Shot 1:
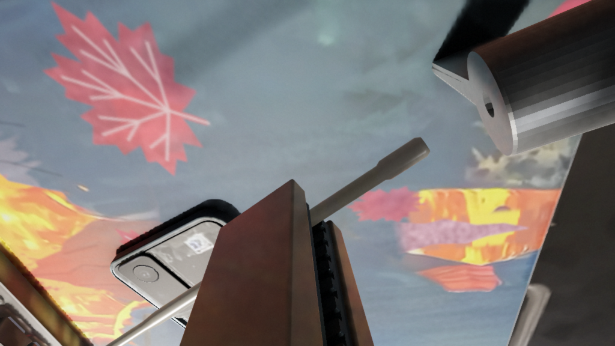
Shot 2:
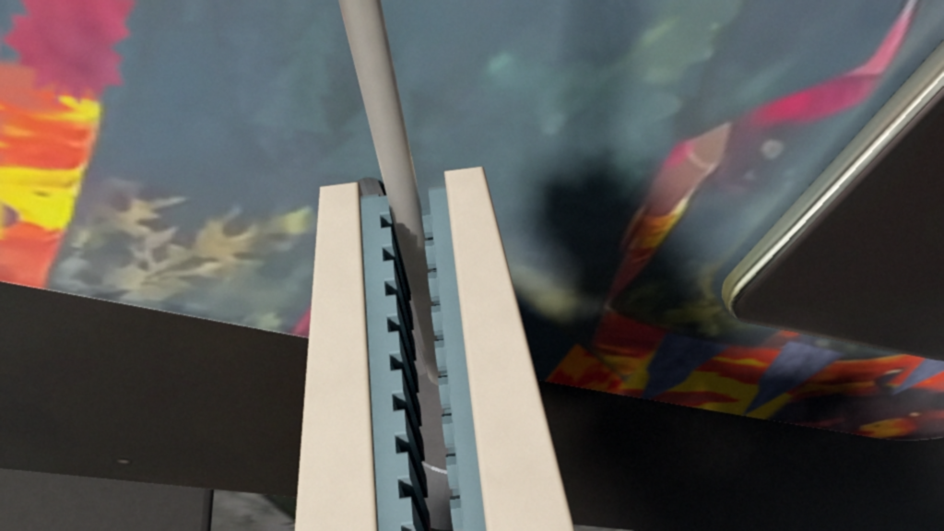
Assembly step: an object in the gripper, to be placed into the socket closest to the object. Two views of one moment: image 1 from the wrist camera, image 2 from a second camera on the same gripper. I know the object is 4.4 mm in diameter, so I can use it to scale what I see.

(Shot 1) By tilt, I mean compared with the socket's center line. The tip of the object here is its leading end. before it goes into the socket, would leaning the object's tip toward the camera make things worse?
no
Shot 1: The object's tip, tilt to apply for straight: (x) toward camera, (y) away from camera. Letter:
x
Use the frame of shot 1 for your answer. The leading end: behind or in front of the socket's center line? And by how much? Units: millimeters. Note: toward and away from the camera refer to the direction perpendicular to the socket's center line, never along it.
Behind, 1.5 mm
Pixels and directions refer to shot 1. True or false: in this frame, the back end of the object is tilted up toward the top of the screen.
False
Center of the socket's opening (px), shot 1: [488, 104]
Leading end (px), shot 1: [425, 144]
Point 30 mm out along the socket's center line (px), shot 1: [333, 161]
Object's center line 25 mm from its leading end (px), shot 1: [320, 212]
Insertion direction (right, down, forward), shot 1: [0.90, -0.33, -0.28]
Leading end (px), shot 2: [443, 375]
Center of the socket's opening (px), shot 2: [456, 417]
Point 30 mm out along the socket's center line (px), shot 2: [478, 297]
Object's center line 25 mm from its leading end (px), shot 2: [424, 291]
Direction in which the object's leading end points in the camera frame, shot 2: [0.07, 0.53, 0.85]
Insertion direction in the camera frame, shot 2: [-0.11, 0.66, 0.74]
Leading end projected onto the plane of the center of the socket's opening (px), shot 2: [436, 419]
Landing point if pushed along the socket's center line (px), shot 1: [492, 120]
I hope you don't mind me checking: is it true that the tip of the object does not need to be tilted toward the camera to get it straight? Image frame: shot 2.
No
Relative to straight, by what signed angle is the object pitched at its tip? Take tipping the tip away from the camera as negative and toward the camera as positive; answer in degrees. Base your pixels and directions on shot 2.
-11.2°
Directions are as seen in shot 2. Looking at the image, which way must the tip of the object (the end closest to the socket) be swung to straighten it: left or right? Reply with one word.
left
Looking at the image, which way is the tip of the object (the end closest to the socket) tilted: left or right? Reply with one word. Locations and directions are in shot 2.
right
